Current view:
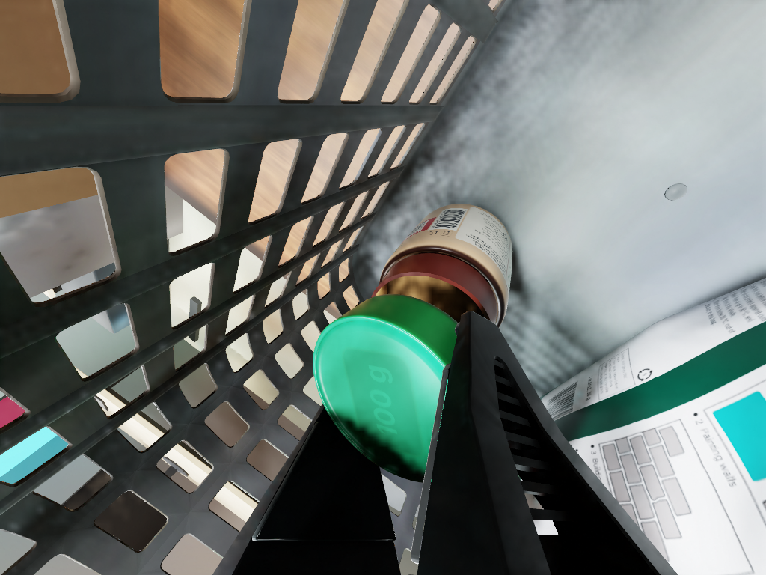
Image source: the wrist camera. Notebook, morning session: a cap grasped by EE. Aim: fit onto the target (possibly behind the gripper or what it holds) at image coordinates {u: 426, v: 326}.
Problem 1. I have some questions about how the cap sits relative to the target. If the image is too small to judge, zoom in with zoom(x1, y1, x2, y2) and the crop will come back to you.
zoom(210, 150, 520, 460)
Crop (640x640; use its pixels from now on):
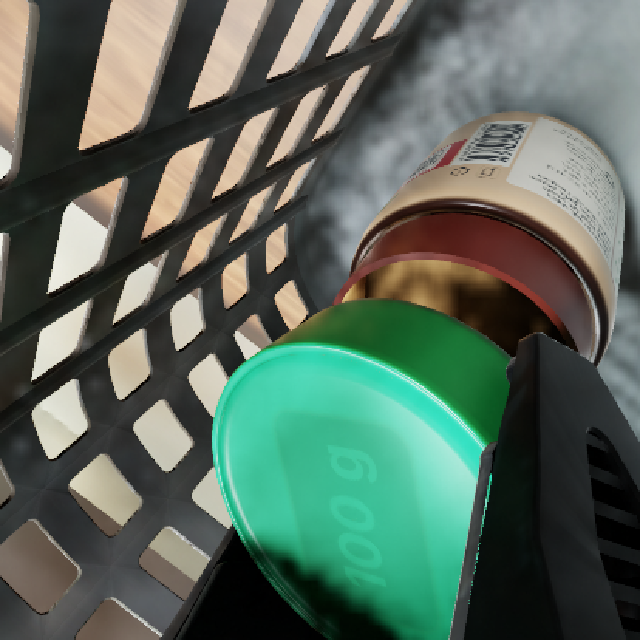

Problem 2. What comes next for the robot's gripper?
Tilt the cap's tail end 11.9 deg right and 10.0 deg away from the camera, pivoting on its leading end. Move the cap 2.9 mm towards the camera. Then guide it straight on.
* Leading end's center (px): [406, 459]
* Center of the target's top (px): [446, 365]
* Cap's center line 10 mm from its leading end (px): [380, 488]
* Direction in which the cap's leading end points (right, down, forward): [0.53, -0.31, 0.79]
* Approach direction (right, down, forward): [0.40, -0.54, 0.74]
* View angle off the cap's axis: 45.0 deg
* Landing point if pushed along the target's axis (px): [443, 374]
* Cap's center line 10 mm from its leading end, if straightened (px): [388, 500]
